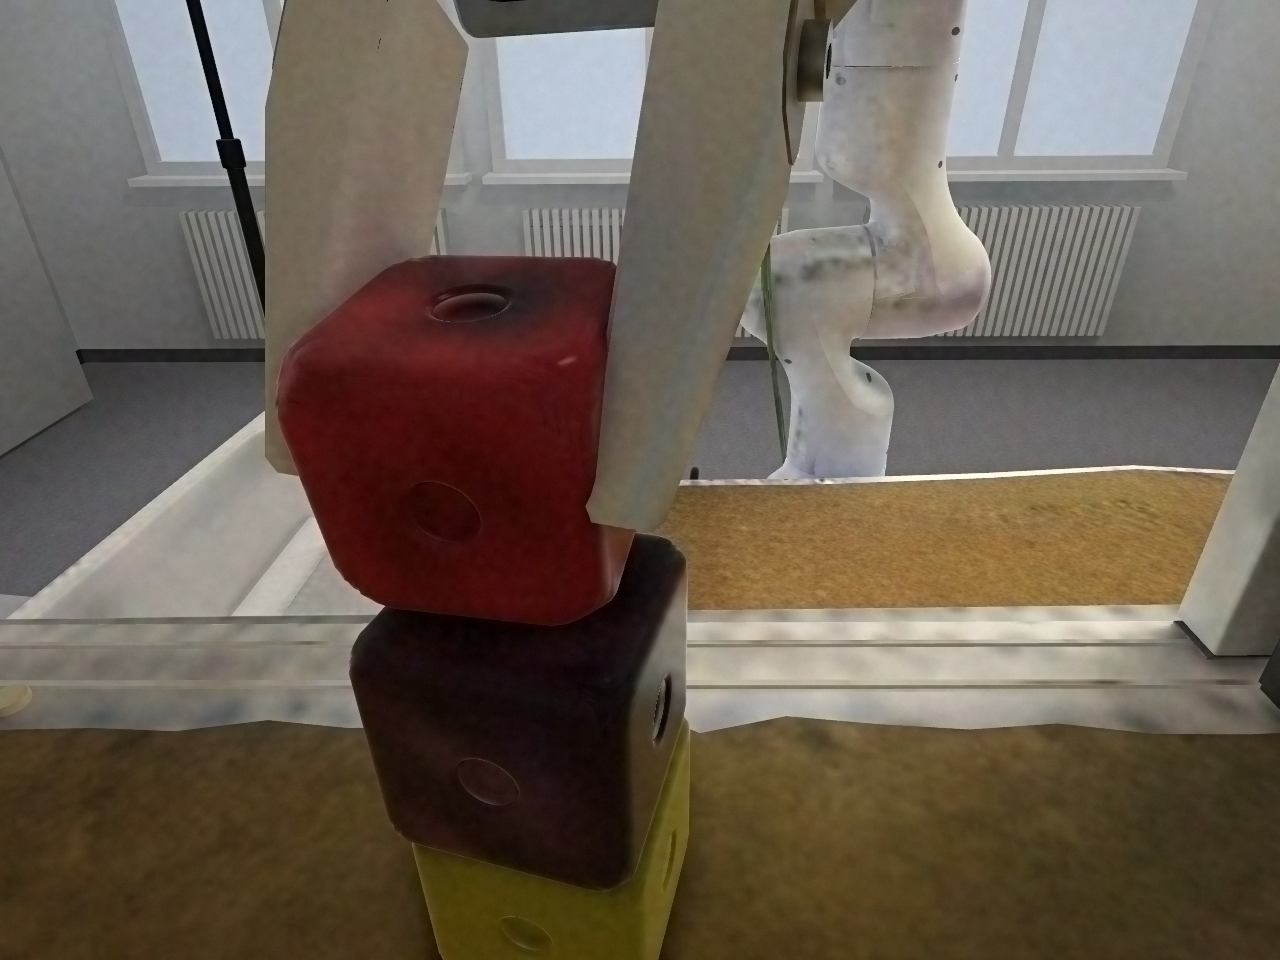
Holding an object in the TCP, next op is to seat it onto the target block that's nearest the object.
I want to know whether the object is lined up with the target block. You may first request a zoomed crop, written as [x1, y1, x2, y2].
[150, 210, 790, 850]
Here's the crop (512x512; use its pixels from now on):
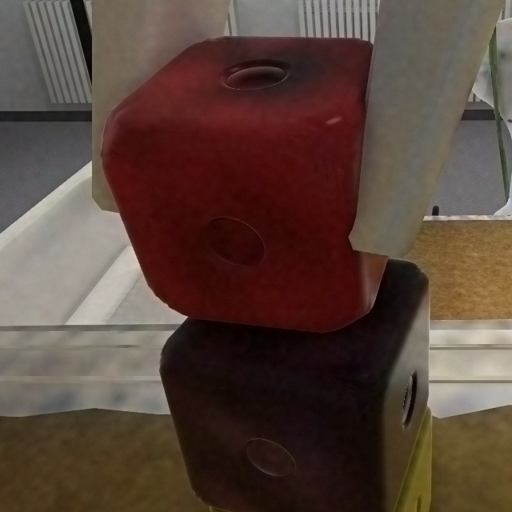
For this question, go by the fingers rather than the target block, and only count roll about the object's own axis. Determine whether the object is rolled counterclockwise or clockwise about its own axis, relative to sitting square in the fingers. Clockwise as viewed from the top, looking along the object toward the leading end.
Counterclockwise
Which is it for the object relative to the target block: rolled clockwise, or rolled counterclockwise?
Counterclockwise
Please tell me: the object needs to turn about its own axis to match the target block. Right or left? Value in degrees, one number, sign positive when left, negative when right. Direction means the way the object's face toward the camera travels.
+5
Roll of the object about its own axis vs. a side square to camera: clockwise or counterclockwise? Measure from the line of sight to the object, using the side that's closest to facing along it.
Clockwise
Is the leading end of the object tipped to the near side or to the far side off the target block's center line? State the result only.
Far side
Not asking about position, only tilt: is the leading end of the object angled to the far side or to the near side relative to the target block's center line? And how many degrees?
6 deg to the far side
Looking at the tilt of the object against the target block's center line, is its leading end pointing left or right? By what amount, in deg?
4 deg right
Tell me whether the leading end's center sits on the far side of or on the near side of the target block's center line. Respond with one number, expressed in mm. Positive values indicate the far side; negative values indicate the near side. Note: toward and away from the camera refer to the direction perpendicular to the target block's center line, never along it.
+5.1
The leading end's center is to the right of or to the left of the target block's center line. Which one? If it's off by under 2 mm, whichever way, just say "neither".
neither
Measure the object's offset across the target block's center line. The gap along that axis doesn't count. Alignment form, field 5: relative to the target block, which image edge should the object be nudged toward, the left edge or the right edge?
Right edge
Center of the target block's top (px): [304, 298]
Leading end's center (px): [292, 260]
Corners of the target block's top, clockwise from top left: [258, 233], [428, 258], [372, 393], [153, 347]
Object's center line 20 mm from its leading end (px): [271, 157]
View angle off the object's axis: 51 deg
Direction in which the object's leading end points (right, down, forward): [0.05, 0.81, 0.59]
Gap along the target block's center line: 4.3 mm
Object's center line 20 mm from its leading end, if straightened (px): [280, 149]
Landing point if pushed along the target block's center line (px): [294, 281]
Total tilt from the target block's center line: 7 deg
